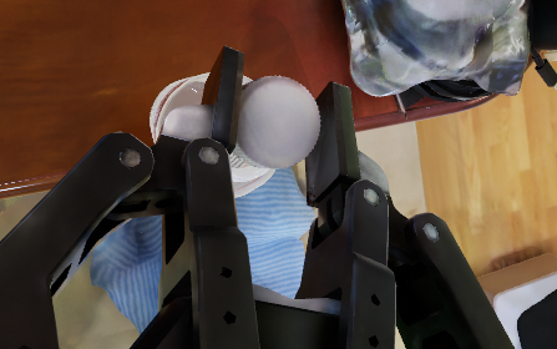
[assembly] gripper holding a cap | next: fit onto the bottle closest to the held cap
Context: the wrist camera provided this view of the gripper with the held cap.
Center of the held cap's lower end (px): (264, 123)
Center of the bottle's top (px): (248, 147)
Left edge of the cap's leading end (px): (220, 124)
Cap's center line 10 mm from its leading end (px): (273, 122)
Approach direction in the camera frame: [-0.26, -0.02, 0.97]
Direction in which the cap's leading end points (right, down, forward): [-0.29, 0.08, 0.95]

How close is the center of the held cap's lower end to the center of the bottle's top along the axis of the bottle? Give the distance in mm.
Can't tell exactly when looking along the axis: about 6 to 25 mm. A look from the side would help.
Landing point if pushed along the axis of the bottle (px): (249, 120)
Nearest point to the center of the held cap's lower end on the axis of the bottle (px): (263, 154)

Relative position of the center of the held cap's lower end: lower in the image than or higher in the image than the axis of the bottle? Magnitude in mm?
Higher, 10.6 mm

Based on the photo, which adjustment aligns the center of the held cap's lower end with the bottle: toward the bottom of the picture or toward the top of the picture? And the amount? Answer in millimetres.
Down, 10.6 mm

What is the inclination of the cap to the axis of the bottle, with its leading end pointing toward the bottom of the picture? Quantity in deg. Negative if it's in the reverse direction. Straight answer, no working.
6

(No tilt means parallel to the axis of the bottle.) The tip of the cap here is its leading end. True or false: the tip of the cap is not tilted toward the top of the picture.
True
